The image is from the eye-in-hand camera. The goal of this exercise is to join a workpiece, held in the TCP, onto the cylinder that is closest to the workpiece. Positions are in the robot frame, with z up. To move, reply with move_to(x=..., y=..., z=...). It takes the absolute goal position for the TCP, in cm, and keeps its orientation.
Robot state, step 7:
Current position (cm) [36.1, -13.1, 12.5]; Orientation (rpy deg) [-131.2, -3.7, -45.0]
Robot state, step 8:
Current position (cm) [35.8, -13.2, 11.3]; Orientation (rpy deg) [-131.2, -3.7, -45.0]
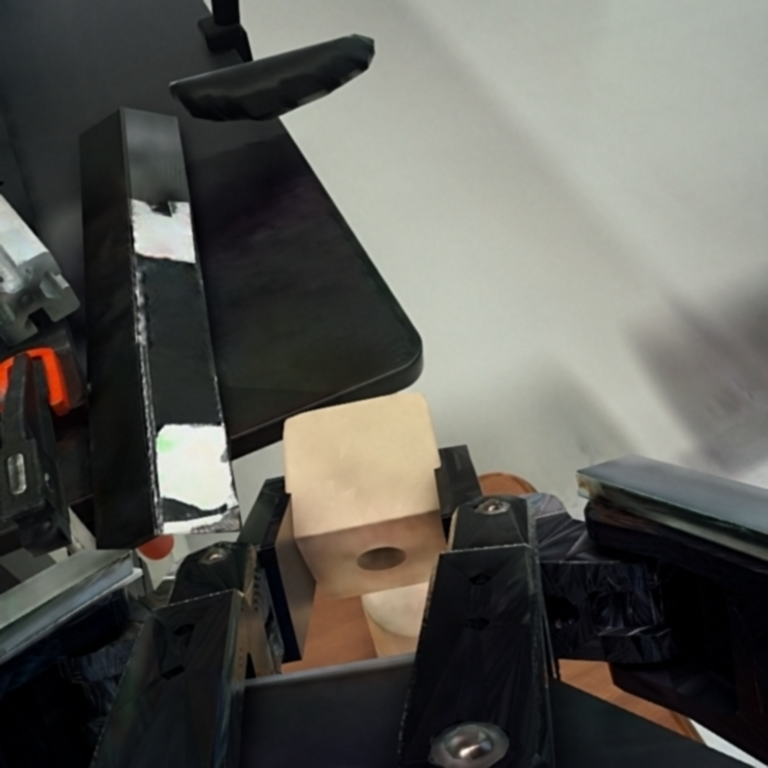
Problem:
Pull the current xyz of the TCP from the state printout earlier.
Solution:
[35.8, -13.2, 11.3]

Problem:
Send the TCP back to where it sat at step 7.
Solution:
move_to(x=36.1, y=-13.1, z=12.5)

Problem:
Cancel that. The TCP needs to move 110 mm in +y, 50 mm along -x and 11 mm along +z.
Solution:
move_to(x=30.8, y=-2.2, z=12.4)
